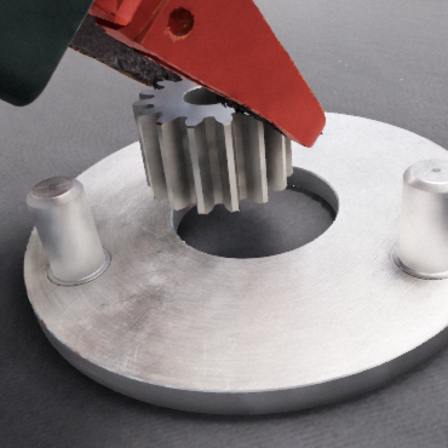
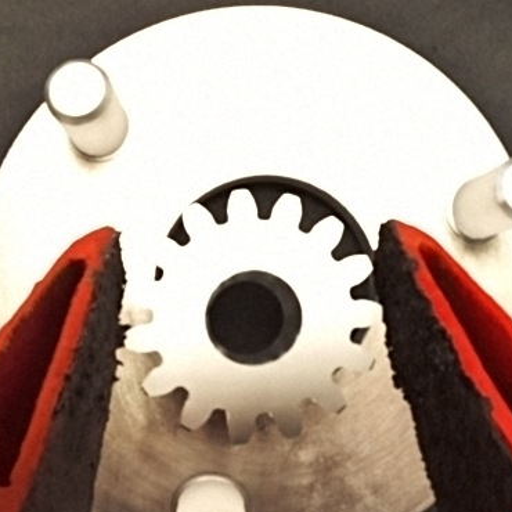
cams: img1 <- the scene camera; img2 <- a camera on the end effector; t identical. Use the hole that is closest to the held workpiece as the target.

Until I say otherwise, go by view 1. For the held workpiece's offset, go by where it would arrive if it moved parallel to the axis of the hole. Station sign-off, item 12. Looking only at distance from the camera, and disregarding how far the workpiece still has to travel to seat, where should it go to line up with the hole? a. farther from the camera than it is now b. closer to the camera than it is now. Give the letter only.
b

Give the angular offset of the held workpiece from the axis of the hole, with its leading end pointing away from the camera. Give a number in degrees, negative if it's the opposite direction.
-1.5

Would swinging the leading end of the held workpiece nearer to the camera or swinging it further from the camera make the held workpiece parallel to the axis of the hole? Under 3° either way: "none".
none

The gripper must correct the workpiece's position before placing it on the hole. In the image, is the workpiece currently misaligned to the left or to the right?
To the left

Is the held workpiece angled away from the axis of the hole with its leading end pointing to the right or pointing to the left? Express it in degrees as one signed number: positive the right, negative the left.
-1.7

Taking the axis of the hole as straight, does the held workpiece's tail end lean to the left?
No
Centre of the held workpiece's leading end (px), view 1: (219, 175)
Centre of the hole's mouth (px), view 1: (254, 205)
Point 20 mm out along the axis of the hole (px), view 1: (247, 147)
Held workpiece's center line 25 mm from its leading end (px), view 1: (210, 95)
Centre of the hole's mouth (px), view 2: (268, 284)
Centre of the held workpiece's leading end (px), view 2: (245, 317)
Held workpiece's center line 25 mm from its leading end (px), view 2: (253, 317)
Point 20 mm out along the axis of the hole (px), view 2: (278, 281)
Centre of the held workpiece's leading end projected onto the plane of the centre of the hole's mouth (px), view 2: (243, 316)
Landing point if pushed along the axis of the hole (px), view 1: (224, 207)

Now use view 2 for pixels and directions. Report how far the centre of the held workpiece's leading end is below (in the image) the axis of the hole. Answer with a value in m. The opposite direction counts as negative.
0.0071

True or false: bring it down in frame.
False
